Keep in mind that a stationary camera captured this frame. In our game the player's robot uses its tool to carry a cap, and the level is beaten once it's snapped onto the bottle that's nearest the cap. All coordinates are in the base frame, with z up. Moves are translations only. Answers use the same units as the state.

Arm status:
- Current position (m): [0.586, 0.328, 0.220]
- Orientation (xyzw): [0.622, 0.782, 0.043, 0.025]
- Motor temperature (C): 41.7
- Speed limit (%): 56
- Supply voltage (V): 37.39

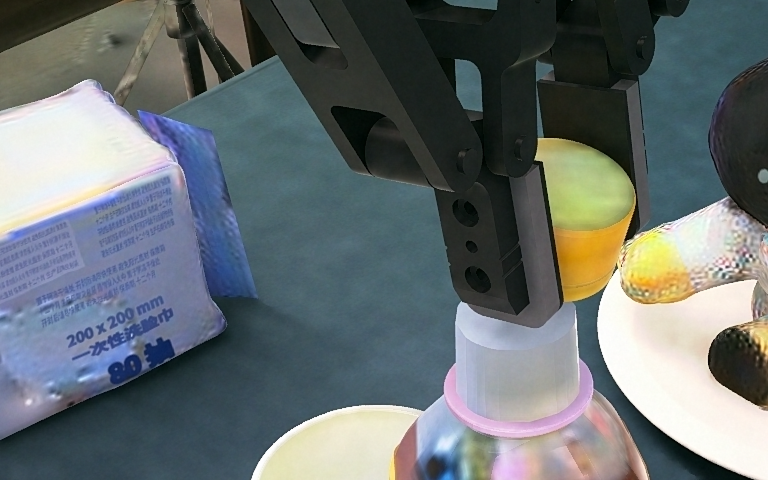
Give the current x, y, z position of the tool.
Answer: [0.586, 0.328, 0.220]

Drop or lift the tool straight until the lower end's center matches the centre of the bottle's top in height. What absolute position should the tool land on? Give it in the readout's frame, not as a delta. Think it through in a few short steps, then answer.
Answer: Now at [0.586, 0.328, 0.220]
Move by [0.000, 0.000, -0.009]
x: 0.586 + 0.000 = 0.586
y: 0.328 + 0.000 = 0.328
z: 0.220 - 0.009 = 0.211
So: [0.586, 0.328, 0.211]
